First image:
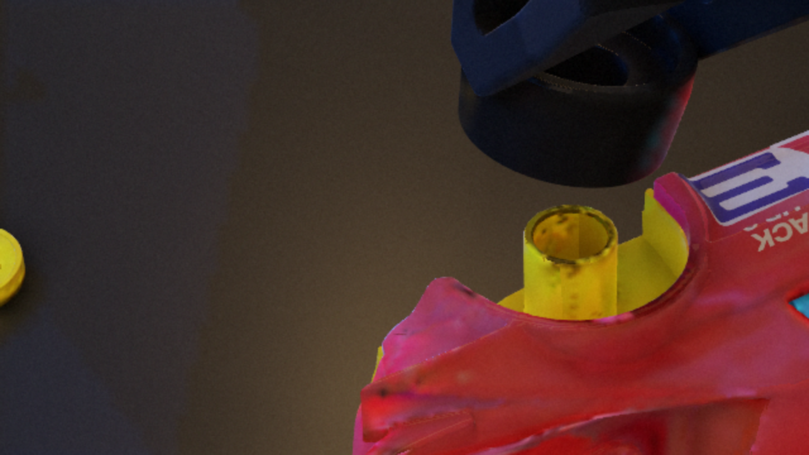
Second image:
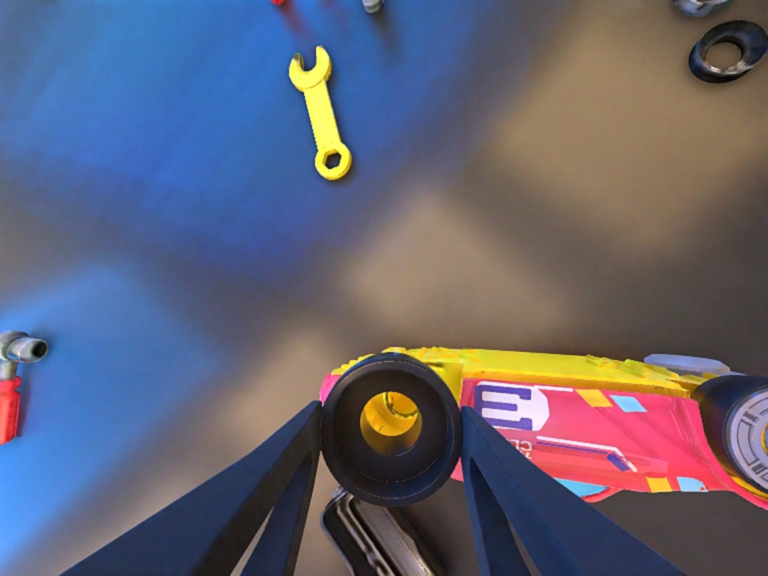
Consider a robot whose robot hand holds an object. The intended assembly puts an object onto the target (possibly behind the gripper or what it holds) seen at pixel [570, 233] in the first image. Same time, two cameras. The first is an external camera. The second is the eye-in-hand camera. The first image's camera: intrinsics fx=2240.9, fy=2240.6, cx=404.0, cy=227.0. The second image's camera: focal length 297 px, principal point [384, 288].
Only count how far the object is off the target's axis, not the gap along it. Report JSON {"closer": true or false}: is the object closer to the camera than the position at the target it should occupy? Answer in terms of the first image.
{"closer": false}

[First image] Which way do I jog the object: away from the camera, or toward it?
toward

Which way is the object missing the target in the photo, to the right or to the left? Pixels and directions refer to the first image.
It's missing it to the left.

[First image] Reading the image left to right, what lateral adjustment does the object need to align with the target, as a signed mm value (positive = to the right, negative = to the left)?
+2 mm

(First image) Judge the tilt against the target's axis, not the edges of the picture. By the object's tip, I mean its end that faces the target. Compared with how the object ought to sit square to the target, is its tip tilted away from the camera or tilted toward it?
Toward it

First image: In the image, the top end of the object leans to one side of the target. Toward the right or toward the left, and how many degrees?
Toward the right, 11.3°

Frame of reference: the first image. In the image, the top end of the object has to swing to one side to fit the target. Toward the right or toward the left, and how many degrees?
Toward the left, 11.3°
